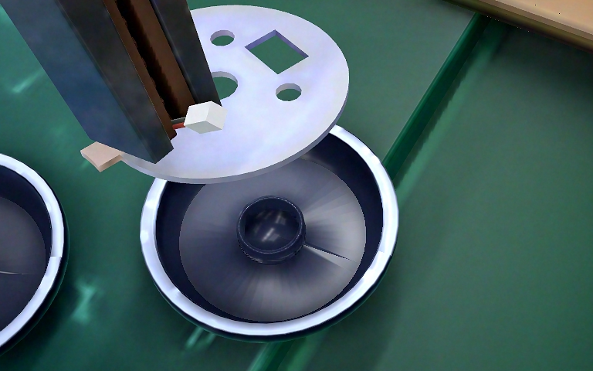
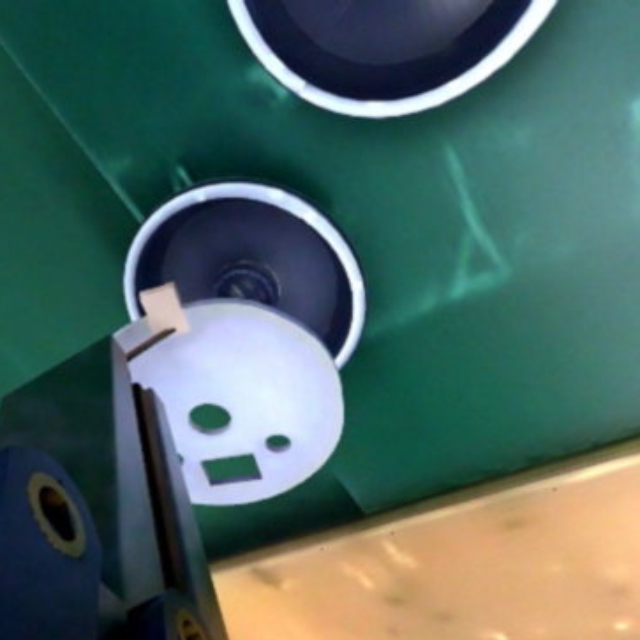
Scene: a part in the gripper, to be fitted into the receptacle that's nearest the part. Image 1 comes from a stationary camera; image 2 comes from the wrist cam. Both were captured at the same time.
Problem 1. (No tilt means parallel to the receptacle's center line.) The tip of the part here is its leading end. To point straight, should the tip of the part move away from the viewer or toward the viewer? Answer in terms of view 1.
away
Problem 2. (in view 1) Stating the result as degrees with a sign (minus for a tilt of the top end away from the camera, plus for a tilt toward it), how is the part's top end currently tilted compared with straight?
-9°
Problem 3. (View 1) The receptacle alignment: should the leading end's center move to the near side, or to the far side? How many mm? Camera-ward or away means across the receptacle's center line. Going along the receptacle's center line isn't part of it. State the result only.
Near side, 1.6 mm
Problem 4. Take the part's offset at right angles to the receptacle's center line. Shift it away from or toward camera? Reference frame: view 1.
Toward
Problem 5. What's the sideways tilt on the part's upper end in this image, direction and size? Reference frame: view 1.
Right, 3°
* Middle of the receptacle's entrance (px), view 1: (268, 215)
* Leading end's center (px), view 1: (211, 96)
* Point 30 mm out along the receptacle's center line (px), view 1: (253, 150)
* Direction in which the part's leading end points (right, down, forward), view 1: [0.07, 0.65, 0.75]
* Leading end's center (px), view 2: (205, 407)
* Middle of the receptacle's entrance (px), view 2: (240, 306)
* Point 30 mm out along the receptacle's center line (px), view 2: (215, 370)
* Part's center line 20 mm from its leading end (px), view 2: (195, 483)
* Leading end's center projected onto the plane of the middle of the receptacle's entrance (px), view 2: (251, 287)
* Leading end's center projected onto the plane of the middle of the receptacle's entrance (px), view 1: (242, 216)
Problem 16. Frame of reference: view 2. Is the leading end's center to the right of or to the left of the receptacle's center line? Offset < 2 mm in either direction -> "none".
none
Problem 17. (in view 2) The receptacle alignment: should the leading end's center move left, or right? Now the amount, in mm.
Left, 0.8 mm
